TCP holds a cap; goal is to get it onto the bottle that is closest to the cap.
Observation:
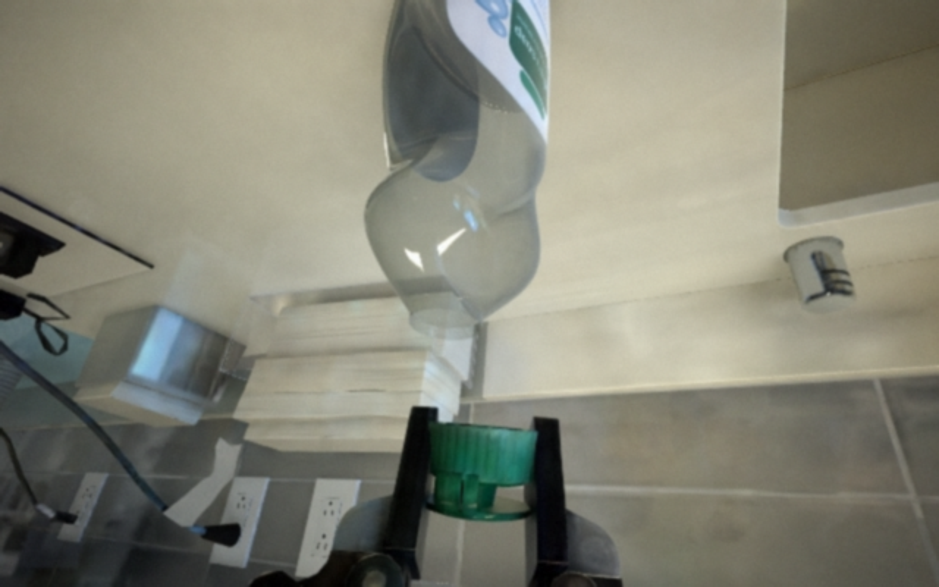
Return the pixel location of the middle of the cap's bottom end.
(482, 426)
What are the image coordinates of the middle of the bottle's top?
(446, 313)
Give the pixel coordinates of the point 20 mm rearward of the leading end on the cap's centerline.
(476, 505)
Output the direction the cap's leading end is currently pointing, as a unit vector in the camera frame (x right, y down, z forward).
[0.09, -0.96, 0.25]
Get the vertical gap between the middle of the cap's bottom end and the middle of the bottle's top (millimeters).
36.1 mm
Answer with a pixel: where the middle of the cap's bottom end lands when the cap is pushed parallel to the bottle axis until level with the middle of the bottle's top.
(491, 306)
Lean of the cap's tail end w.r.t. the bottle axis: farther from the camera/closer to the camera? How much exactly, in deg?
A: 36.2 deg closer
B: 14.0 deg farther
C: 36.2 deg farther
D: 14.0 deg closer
B
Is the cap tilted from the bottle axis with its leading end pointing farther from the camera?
no
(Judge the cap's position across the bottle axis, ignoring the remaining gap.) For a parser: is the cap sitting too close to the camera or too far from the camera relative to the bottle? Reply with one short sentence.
It is too close to the camera.
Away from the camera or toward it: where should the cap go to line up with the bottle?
Away from it
